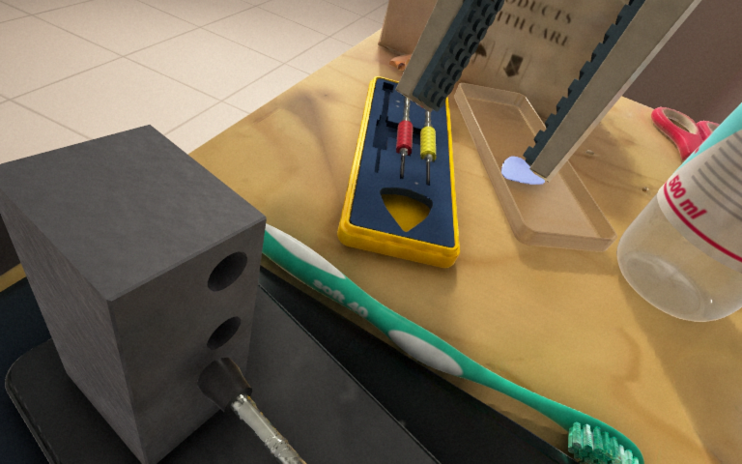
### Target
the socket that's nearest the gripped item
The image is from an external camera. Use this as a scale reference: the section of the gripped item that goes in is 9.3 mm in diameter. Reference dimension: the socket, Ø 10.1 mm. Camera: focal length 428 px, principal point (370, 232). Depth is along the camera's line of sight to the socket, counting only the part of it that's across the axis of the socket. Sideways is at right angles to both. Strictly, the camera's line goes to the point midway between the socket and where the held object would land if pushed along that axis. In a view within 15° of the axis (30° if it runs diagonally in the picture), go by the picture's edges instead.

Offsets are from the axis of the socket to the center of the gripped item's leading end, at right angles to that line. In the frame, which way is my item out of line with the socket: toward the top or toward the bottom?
bottom
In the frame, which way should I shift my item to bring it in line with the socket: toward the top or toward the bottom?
top
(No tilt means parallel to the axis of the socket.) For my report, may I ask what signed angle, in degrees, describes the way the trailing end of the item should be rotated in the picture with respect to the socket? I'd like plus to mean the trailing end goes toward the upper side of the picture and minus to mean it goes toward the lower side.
+3°
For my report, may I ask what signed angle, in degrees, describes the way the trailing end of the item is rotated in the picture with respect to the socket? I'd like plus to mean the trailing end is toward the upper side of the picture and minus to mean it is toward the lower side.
-3°
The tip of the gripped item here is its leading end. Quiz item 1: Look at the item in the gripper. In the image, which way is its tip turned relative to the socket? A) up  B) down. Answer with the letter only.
A
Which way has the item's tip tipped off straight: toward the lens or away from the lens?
Away from the lens, by 6°.
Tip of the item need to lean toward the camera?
Yes
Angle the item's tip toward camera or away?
toward
